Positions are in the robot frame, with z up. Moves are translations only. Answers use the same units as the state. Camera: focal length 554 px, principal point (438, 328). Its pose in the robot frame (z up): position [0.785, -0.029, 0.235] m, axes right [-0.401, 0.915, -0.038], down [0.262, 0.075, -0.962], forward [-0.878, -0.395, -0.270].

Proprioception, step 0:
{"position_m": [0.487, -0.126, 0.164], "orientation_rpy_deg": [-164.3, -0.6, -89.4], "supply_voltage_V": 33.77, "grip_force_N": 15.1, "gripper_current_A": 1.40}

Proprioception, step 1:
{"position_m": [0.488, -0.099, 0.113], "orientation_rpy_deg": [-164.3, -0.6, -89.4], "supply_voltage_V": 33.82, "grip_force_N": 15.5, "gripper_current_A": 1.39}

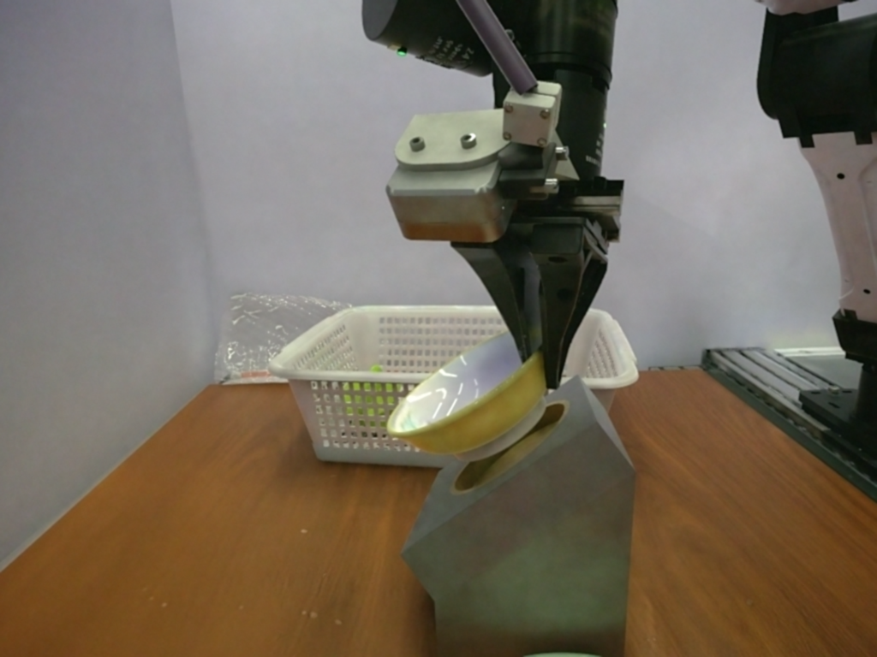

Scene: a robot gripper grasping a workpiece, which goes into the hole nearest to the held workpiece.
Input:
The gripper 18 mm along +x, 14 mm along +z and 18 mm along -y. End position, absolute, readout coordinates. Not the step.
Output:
[0.506, -0.117, 0.127]
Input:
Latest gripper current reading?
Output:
1.39 A
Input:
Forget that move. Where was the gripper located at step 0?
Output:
[0.487, -0.126, 0.164]
